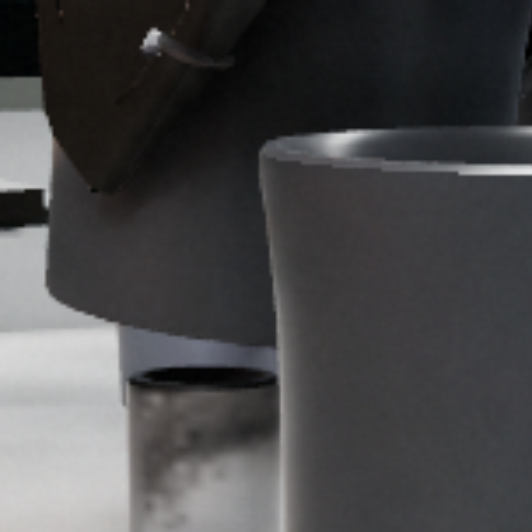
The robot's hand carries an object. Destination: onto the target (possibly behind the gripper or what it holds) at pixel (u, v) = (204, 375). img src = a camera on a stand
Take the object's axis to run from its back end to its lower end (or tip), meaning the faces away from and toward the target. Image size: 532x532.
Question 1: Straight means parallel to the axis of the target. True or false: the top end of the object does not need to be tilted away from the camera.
False

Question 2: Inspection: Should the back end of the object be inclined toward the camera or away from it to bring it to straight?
The back end should be inclined 4° away from the camera.

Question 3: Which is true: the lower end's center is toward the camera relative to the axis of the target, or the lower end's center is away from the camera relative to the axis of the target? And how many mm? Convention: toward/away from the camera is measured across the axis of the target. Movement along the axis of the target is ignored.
Hard to tell from this view: probably between 5.0 mm away and 18.0 mm away. A closer look or another angle would help.

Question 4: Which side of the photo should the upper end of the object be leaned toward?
The left.

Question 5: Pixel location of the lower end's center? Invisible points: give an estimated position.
(269,306)

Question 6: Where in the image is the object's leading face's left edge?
(44,286)

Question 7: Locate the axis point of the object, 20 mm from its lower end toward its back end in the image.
(284,137)

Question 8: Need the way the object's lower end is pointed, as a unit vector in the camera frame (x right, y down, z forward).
[-0.11, 0.96, 0.24]

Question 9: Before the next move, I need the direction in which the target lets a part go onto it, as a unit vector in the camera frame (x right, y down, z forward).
[-0.01, 0.98, 0.19]

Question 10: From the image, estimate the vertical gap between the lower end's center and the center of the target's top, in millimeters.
7.1

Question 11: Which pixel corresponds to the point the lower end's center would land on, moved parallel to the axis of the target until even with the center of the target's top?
(269,365)
